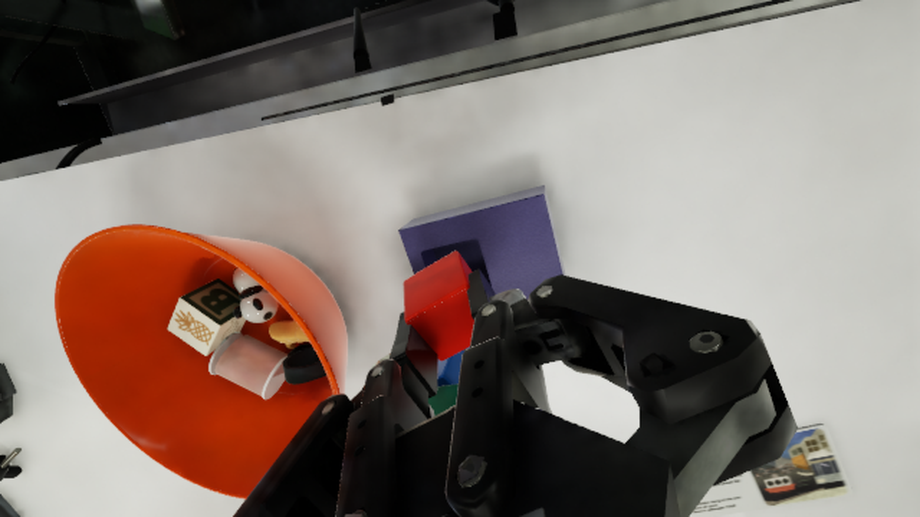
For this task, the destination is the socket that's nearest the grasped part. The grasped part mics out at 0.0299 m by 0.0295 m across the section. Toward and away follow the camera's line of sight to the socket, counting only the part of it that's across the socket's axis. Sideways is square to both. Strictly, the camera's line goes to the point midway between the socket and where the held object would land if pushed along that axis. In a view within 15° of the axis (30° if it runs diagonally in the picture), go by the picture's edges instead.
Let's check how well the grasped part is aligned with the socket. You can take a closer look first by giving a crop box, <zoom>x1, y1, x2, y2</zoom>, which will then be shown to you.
<zoom>370, 190, 520, 340</zoom>
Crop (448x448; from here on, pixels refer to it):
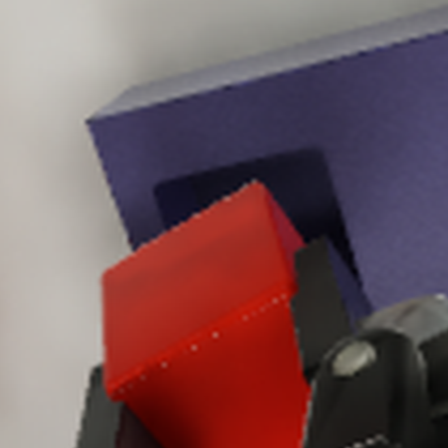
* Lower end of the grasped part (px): (225, 288)
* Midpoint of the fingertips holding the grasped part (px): (240, 350)
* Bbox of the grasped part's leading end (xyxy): [95, 175, 347, 390]
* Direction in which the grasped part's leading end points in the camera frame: [-0.14, -0.49, 0.86]
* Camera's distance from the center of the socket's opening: 19.5 cm
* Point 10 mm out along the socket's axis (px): (246, 270)
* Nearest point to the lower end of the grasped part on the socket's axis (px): (236, 287)
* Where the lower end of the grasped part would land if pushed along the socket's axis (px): (249, 247)
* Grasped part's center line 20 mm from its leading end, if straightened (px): (189, 346)
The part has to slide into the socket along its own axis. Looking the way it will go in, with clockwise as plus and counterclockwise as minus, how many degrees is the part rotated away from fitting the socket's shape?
-12°
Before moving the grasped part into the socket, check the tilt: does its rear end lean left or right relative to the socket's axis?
Right
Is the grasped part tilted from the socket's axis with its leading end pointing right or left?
Left
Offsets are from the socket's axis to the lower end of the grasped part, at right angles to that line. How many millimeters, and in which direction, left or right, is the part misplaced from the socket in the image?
1 mm, left
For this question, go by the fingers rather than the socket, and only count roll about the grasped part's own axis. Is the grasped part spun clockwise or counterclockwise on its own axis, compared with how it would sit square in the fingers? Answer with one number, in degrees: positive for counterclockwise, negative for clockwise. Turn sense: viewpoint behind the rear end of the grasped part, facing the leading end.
1
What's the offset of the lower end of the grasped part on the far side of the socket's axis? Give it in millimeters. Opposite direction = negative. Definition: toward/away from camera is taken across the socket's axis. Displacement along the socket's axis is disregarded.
1
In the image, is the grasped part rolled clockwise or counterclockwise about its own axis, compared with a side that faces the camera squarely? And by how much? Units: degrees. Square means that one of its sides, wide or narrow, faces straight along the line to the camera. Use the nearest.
22° counterclockwise
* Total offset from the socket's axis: 2 mm
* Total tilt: 22°
